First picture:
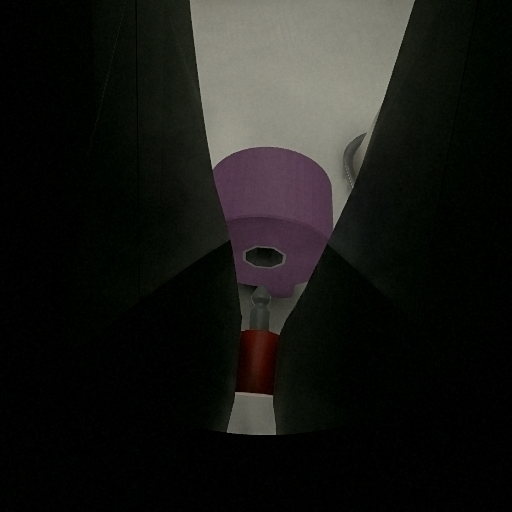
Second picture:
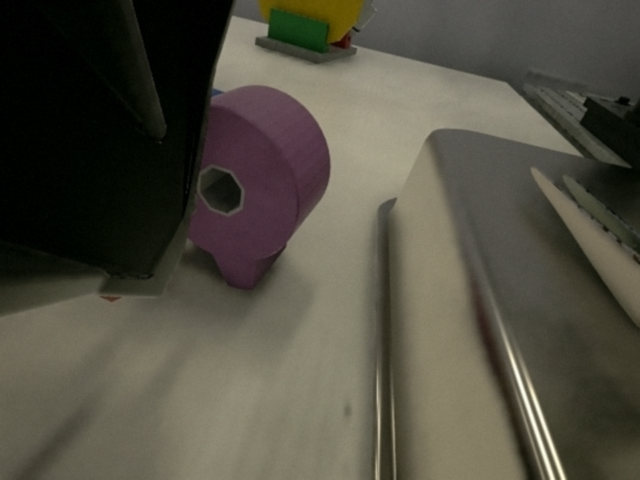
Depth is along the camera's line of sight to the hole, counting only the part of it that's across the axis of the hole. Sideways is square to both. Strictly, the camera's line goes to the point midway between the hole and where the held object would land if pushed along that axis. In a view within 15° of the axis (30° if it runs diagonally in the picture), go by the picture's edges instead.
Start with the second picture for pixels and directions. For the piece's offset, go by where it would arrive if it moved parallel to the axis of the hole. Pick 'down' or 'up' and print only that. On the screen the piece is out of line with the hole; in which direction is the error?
up
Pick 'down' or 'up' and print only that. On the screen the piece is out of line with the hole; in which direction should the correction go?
down
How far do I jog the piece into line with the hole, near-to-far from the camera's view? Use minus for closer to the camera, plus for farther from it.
+3.2 mm
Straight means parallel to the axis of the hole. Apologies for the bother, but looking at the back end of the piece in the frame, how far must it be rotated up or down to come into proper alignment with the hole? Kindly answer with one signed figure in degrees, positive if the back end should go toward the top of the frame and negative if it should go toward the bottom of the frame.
+3°
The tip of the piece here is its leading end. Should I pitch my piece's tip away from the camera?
Yes.
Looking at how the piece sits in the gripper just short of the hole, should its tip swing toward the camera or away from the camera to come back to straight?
Its tip should swing 4° away from the camera.
